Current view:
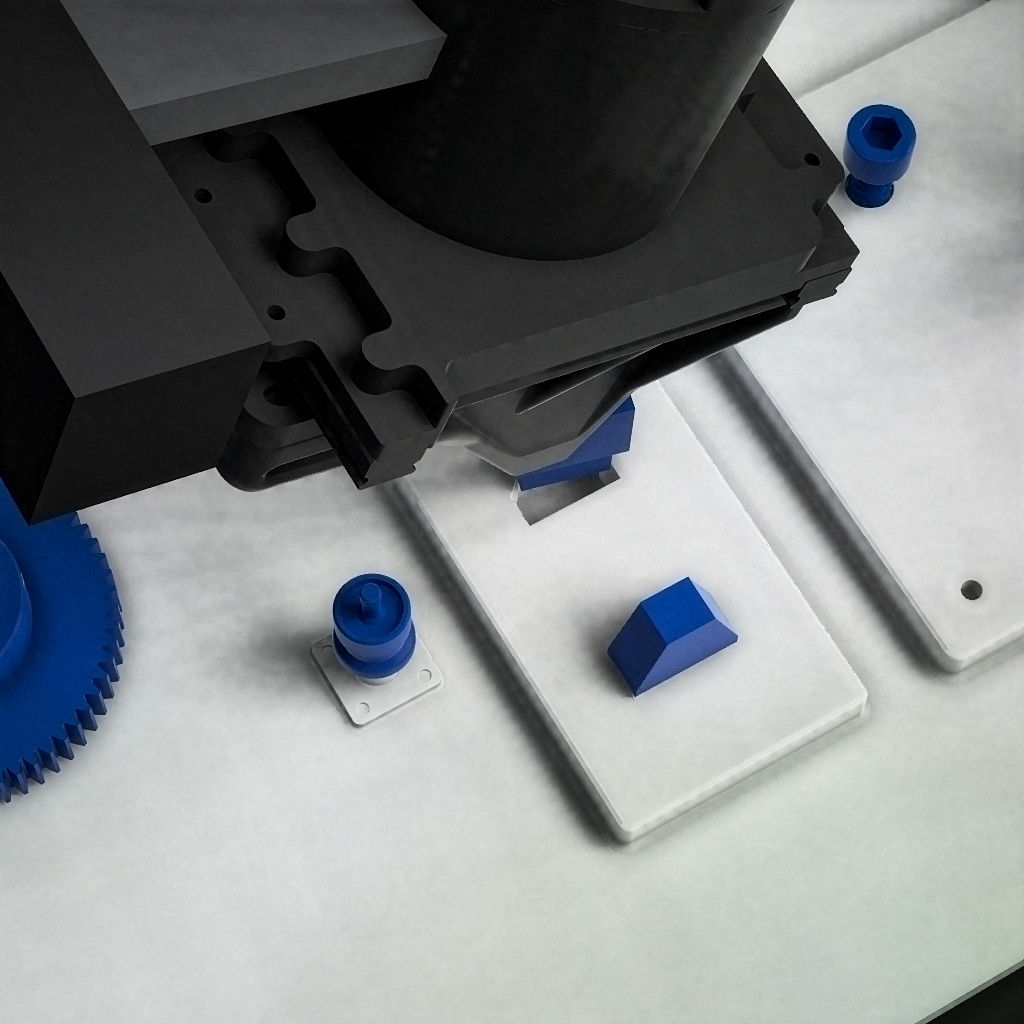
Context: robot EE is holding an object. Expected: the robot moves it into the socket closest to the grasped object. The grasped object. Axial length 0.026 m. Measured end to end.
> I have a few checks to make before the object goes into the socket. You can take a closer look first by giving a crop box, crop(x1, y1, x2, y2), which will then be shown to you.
crop(460, 380, 640, 560)
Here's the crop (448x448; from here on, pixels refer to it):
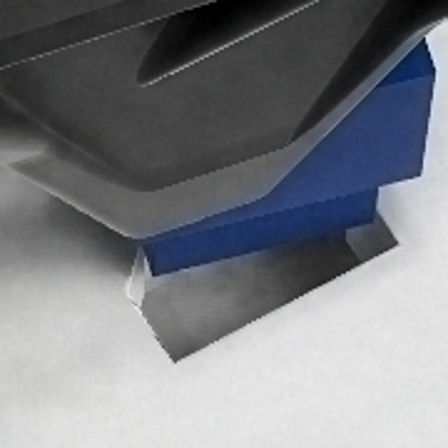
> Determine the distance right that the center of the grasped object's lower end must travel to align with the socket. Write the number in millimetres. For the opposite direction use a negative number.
0.3
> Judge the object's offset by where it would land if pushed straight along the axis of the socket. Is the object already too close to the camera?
No
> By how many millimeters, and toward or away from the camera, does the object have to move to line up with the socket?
3.3 mm toward the camera.
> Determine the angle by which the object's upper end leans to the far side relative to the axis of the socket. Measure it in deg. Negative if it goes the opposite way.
0
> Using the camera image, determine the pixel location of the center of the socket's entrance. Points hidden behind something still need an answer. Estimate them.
[250, 247]
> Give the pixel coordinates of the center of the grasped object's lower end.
[248, 201]
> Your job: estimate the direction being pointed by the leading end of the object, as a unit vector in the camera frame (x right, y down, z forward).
[-0.03, 0.42, 0.91]
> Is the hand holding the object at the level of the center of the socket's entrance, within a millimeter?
yes
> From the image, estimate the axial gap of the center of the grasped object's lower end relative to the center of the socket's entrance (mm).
0.5
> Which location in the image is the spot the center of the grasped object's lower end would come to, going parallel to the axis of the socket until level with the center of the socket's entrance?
[248, 204]
